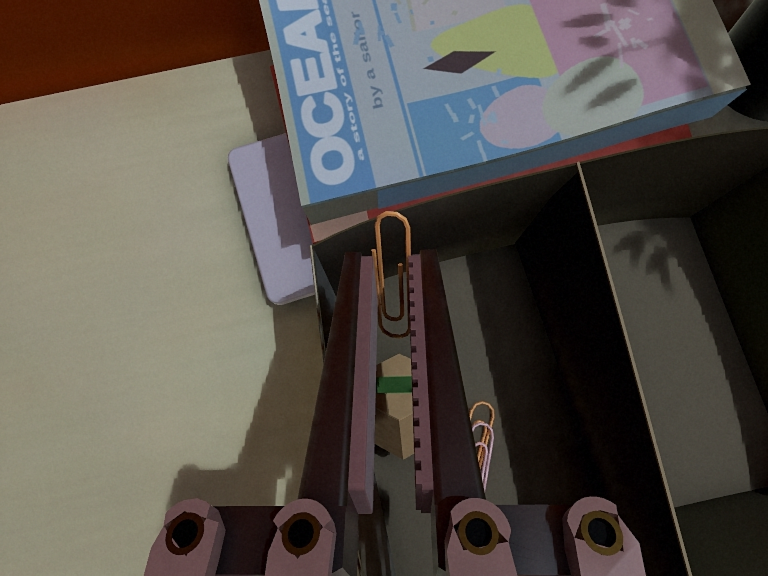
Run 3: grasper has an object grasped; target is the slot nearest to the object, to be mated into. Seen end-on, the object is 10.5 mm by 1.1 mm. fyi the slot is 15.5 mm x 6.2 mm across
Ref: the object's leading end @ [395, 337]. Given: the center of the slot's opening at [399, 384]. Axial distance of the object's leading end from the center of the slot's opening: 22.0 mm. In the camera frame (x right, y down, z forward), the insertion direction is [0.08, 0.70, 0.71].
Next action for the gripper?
Turn the object 11 deg anticlockwise, as seen from its tail end. Move the object 3 mm toward the viewer. Then slide it straight in.
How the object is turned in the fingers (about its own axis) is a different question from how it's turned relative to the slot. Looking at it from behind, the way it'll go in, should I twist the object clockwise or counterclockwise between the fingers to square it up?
counterclockwise
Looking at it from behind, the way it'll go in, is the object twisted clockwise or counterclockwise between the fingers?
clockwise
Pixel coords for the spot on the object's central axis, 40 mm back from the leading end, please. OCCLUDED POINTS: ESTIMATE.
[389, 235]
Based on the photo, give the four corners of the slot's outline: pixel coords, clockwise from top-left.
[376, 377], [421, 376], [422, 392], [376, 392]
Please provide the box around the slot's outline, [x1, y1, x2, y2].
[376, 376, 422, 392]
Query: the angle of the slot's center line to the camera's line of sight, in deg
32 deg
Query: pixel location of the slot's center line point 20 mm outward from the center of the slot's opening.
[395, 349]
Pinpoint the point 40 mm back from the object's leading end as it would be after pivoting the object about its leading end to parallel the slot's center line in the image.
[386, 237]
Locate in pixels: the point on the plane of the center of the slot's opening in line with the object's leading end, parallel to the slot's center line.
[399, 376]
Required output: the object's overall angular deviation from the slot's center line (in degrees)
2 deg
